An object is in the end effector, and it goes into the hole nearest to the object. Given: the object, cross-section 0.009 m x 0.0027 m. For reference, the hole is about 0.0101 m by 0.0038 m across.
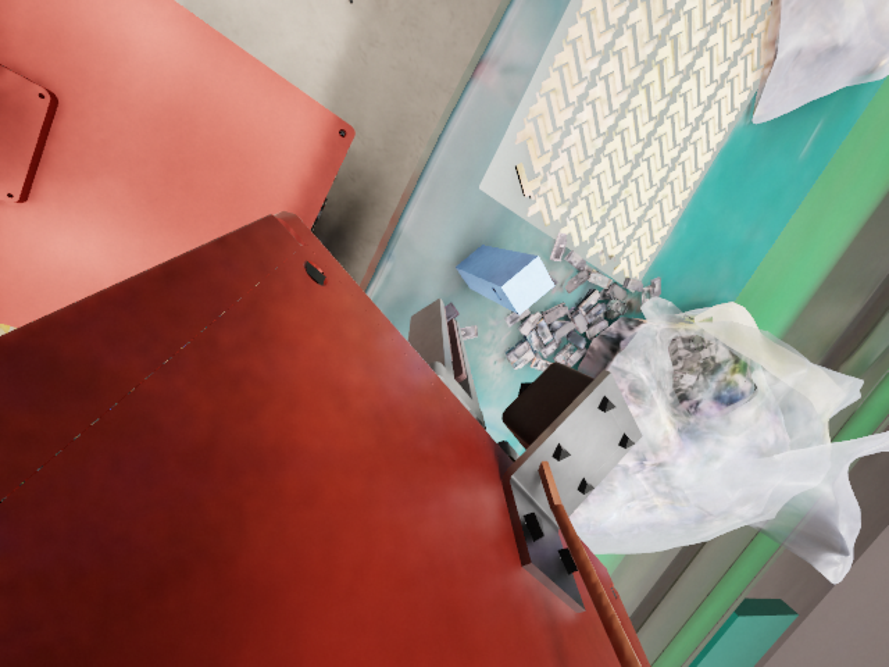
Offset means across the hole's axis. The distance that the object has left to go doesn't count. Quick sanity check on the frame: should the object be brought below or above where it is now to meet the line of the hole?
Below
